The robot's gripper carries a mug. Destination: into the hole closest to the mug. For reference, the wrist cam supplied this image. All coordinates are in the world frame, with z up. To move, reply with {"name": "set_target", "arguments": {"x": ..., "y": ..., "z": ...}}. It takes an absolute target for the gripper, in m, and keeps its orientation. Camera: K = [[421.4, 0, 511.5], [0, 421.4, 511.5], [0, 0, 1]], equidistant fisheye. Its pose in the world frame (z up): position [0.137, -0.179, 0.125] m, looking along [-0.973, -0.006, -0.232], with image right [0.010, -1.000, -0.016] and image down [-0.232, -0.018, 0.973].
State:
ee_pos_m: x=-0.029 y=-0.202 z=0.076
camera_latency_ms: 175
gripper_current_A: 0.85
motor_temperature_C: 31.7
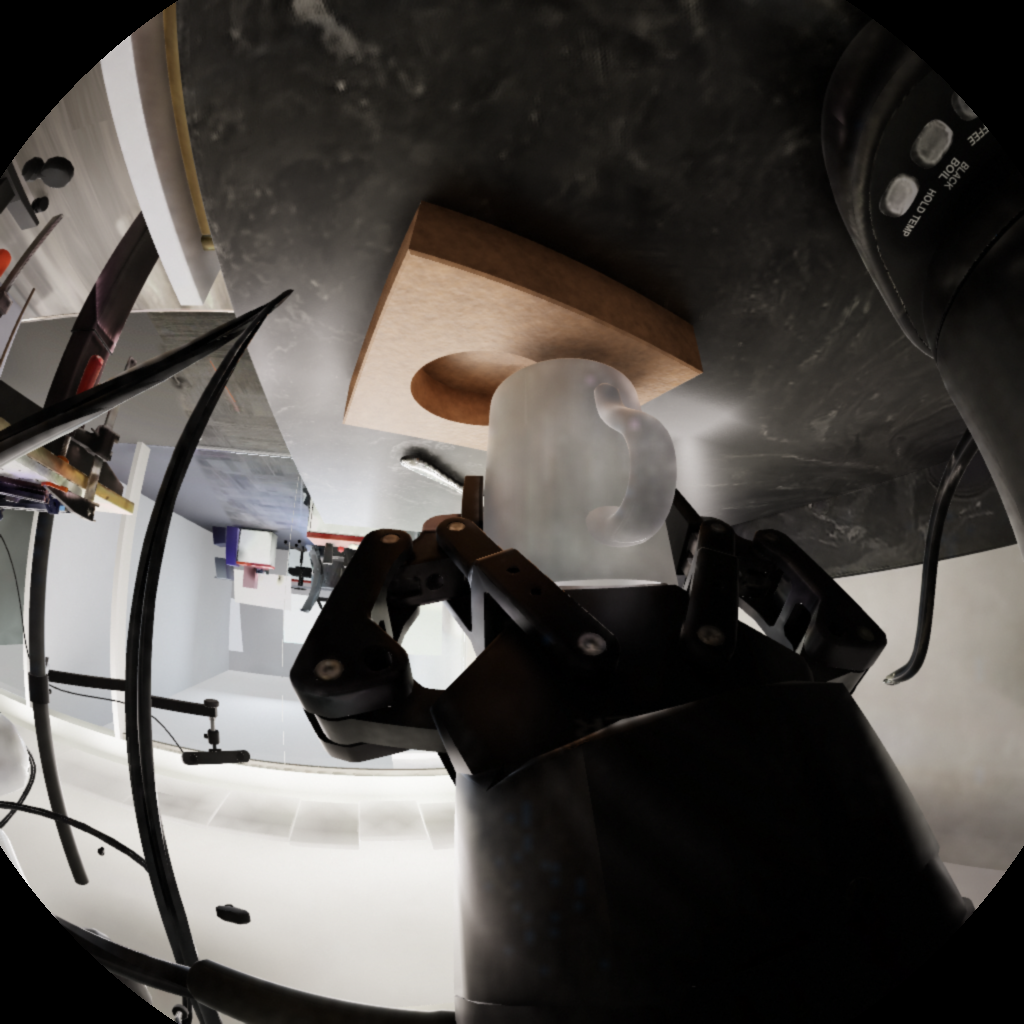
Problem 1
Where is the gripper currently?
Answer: x=-0.029 y=-0.202 z=0.076
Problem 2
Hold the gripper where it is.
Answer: {"name": "set_target", "arguments": {"x": -0.029, "y": -0.202, "z": 0.076}}
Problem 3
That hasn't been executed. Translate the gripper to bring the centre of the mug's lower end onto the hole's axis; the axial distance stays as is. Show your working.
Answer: Now at x=-0.029 y=-0.202 z=0.076
Move by x=-0.011 y=0.035 z=0.000
x: -0.029 - 0.011 = -0.040
y: -0.202 + 0.035 = -0.167
z: 0.076 + 0.000 = 0.076
=> {"name": "set_target", "arguments": {"x": -0.040, "y": -0.167, "z": 0.076}}
